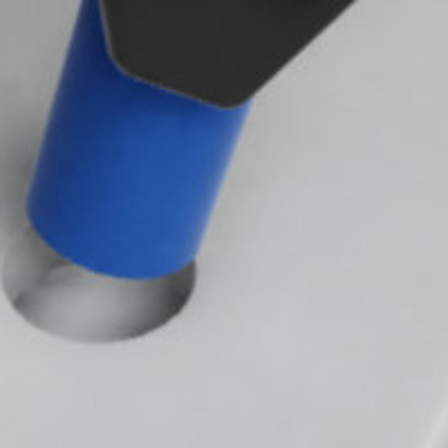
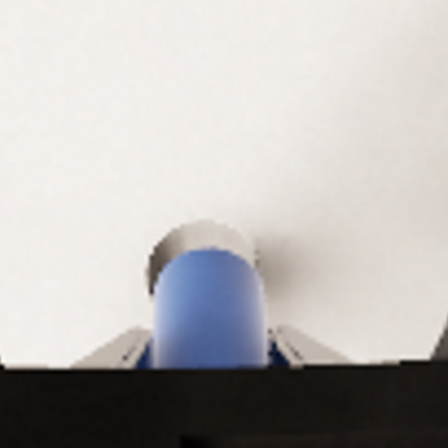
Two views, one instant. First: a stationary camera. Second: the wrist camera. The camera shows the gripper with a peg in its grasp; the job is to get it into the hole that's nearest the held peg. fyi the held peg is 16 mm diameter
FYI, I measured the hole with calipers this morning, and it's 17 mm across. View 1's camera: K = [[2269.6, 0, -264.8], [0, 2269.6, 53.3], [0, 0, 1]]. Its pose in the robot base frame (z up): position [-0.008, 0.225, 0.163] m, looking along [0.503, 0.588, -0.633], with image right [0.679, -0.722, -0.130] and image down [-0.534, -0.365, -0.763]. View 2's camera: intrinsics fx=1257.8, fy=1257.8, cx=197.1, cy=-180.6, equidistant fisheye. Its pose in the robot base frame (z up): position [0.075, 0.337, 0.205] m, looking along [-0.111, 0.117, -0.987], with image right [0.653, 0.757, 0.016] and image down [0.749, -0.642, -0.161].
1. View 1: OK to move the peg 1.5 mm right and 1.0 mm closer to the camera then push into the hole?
Not yet. That move goes the wrong way. Swing the peg's rear end 14.9° left and 2.2° closer to the camera, pivoting on its leading end. Shift the peg 1.5 mm left and 1.0 mm closer to the camera. Then push it straight in.
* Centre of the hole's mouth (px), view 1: (97, 270)
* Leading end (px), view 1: (112, 219)
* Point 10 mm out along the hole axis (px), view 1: (94, 189)
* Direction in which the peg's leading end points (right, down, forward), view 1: [-0.13, 0.77, 0.62]
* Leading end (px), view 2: (209, 294)
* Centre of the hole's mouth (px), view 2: (203, 276)
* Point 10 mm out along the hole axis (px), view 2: (205, 289)
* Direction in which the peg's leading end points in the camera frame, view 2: [0.00, -0.10, 0.99]
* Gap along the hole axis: 5.4 mm
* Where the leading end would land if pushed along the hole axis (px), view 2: (208, 286)
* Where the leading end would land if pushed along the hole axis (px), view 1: (114, 261)
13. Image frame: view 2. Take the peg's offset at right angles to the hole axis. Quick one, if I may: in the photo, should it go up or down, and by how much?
Up, 1.7 mm
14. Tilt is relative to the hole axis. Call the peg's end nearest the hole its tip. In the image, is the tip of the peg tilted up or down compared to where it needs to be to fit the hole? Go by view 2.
up
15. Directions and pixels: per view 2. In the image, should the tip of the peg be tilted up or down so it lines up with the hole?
down
